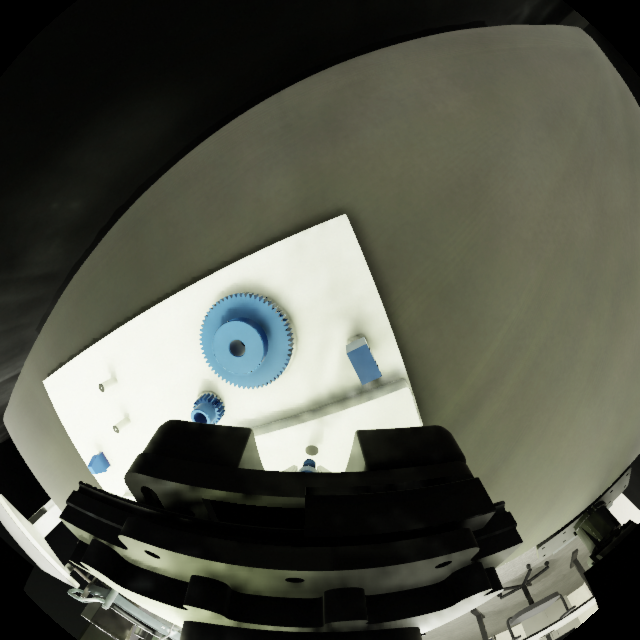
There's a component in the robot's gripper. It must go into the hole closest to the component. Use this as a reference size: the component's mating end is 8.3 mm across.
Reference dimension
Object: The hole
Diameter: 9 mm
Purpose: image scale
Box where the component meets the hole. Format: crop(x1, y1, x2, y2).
crop(250, 410, 350, 510)
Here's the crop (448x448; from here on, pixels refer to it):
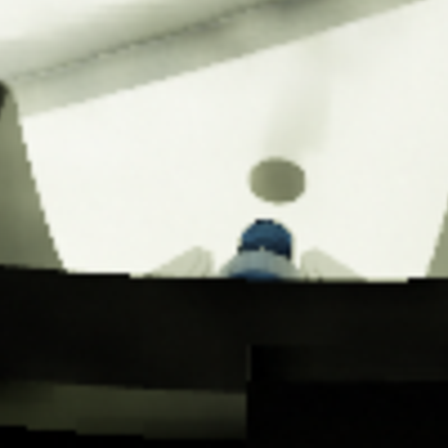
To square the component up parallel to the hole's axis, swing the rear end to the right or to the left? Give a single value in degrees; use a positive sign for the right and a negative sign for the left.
0
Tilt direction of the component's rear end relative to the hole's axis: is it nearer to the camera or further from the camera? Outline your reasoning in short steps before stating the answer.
Leading end at [266, 243]
10 mm back along its center line: [263, 266]
If it were straight, that would be at [259, 286]
The difference has a component of 17.9 px nearer to the camera
At about 5.1 px/mm, that's 17.9 / 5.1 = 3.5 mm
Its rear end leans asin(3.5 / 10) = 20° that way, so its leading end points further from the camera
Final answer: Nearer
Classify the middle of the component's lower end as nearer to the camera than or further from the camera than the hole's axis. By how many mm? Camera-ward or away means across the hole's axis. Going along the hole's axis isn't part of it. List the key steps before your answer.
Leading end at [266, 243], hole at [276, 181]
Gap along the axis ≈ 10.9 mm
Pushed straight in, it lands at [274, 199]
Its miss has a component of 17.8 px further from the camera
Scale that way ≈ 4.98 px/mm
Offset = 17.8 / 4.98 = 3.6 mm
Final answer: Further, 3.6 mm
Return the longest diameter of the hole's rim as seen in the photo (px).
59 px
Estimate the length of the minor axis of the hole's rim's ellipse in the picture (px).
45 px
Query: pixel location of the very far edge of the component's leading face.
[262, 268]
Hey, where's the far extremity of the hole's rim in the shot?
[273, 204]
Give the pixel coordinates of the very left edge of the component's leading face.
[238, 238]
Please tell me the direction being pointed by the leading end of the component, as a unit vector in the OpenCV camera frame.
[0.01, 0.18, 0.98]
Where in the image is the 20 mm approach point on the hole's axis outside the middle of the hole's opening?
[263, 264]
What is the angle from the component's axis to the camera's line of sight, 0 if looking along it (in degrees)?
20°
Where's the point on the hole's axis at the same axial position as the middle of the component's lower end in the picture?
[269, 225]
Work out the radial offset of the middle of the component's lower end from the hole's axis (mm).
3.6 mm
